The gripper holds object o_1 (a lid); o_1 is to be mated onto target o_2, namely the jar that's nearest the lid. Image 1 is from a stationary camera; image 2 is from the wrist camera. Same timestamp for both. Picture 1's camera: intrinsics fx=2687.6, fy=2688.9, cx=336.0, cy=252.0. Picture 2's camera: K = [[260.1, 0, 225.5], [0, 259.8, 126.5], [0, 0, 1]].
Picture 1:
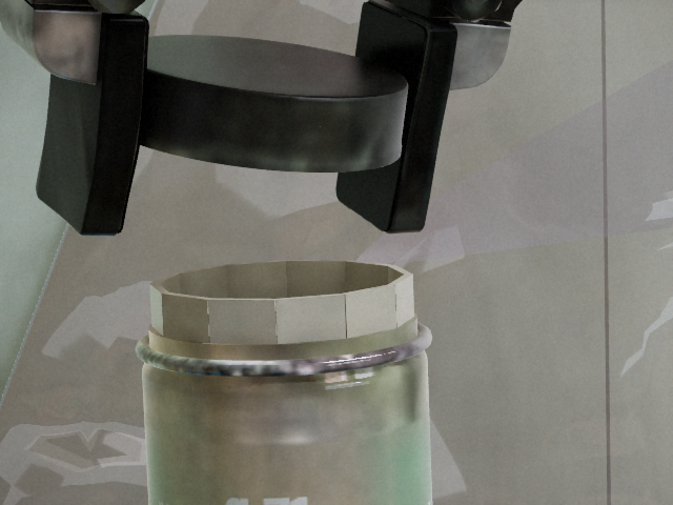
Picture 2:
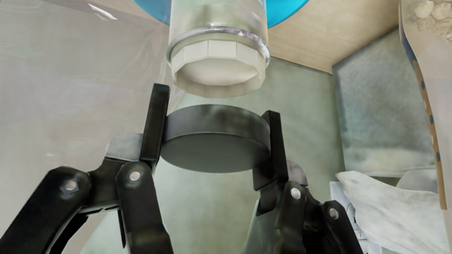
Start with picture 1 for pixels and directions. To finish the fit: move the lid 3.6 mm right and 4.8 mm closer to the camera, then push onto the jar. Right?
Not yet. Tilt the lid's rear end 9° left and 6° farther from the camera, pivoting on its leading end. Then make that move, and slide it straight on.
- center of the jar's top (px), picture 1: [280, 278]
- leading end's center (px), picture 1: [253, 136]
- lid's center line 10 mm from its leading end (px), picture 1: [259, 78]
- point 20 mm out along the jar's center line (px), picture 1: [275, 160]
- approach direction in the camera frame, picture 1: [0.04, 0.99, 0.14]
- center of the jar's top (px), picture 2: [218, 80]
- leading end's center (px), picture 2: [215, 132]
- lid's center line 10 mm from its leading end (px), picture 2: [215, 152]
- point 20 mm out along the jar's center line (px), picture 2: [218, 121]
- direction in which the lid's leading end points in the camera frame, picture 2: [0.02, -0.89, 0.46]
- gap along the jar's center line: 23.6 mm
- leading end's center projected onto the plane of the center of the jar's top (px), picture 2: [216, 86]
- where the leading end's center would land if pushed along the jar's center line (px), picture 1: [259, 275]
